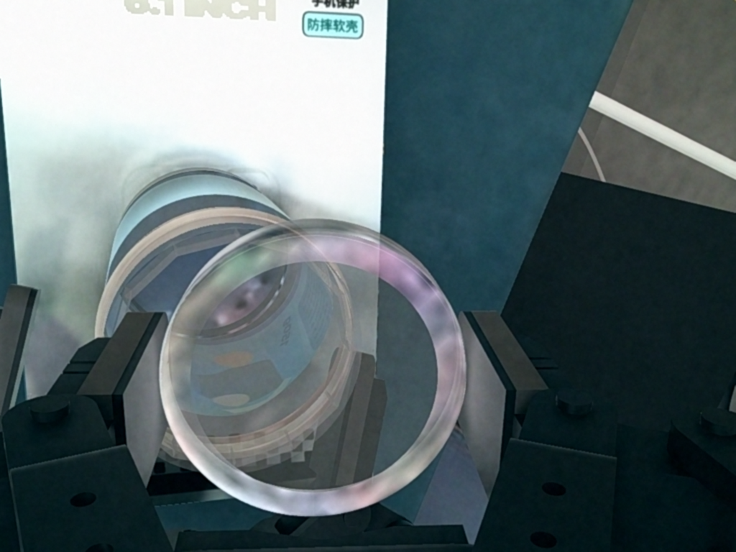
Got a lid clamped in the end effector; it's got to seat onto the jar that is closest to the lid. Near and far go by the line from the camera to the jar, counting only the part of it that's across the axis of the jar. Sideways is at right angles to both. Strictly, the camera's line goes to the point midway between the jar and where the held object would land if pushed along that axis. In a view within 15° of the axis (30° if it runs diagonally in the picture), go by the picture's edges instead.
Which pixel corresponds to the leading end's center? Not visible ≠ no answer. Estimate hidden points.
(314, 360)
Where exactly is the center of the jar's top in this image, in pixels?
(236, 352)
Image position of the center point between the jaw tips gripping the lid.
(315, 364)
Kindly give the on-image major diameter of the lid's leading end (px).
289
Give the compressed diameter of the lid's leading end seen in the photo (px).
270
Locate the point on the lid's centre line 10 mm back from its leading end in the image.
(316, 379)
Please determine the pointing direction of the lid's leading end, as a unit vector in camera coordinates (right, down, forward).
[-0.09, -0.25, 0.96]
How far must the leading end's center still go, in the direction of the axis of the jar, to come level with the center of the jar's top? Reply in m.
0.010 m
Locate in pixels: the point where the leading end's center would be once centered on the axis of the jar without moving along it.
(242, 369)
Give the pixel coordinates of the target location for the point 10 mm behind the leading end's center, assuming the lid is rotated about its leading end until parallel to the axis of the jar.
(326, 379)
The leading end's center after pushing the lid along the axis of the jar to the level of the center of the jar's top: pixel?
(305, 344)
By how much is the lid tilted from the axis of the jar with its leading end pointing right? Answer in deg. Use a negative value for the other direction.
10
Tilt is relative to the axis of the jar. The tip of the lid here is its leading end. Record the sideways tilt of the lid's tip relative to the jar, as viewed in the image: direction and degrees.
Right, 10°
